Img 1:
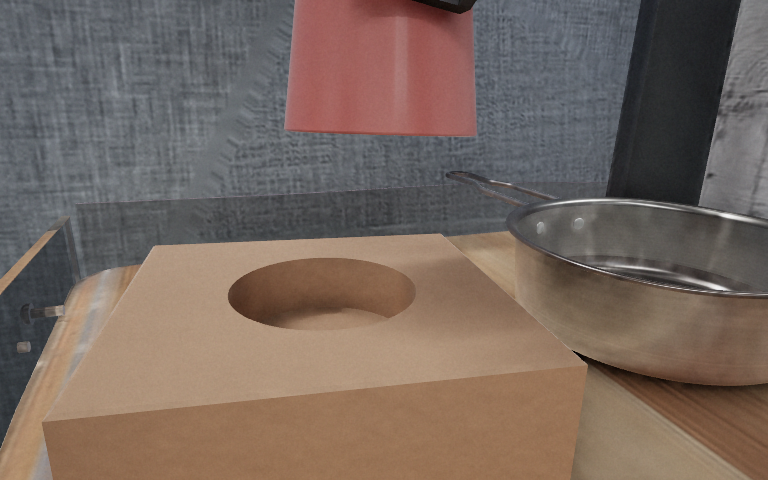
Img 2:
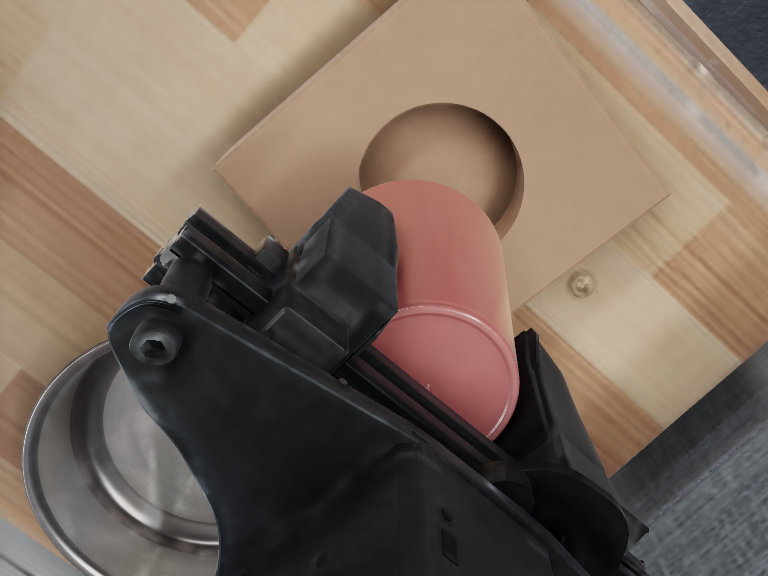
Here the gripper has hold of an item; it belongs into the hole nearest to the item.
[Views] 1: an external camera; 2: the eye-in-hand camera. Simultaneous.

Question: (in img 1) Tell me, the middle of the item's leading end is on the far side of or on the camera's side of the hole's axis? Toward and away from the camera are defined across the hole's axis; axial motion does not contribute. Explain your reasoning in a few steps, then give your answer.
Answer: Img 1: leading end at (380, 133), hole at (323, 288)
Img 2: leading end at (409, 269), hole at (440, 187)
Let g be the gap along the axis, d the offset away from img 1's camera, and s the offset to the right in img 1
s ≈ 12.7 mm
In img 1 it looks 33.9 mm out along the axis: 0.92 g + 0.38 d - 0.02 s = 33.9
In img 2 it looks 16.4 mm out along the axis: 0.24 g + 0.92 d + 0.3 s = 16.4
Solving: g = 35.3 mm, d = 4.5 mm
Final answer: far side
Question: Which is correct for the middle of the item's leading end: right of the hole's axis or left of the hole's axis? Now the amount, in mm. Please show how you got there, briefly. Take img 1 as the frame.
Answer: Leading end at (380, 133), hole at (323, 288)
Gap along the axis ≈ 35.0 mm
Pushed straight in, it lands at (377, 280)
Its miss has a component of 53.8 px right
Scale that way ≈ 4.23 px/mm
Offset = 53.8 / 4.23 = 12.7 mm
Final answer: right, 12.7 mm
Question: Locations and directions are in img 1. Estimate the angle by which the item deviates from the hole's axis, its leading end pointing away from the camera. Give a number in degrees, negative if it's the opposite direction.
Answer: -5
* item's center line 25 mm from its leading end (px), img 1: (383, 13)
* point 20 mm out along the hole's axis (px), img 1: (322, 203)
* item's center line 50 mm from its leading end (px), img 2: (424, 382)
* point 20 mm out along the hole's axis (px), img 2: (444, 206)
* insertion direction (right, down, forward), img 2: [0.01, -0.34, 0.94]
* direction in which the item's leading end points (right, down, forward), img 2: [-0.03, -0.41, 0.91]
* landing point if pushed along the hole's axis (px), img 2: (407, 226)
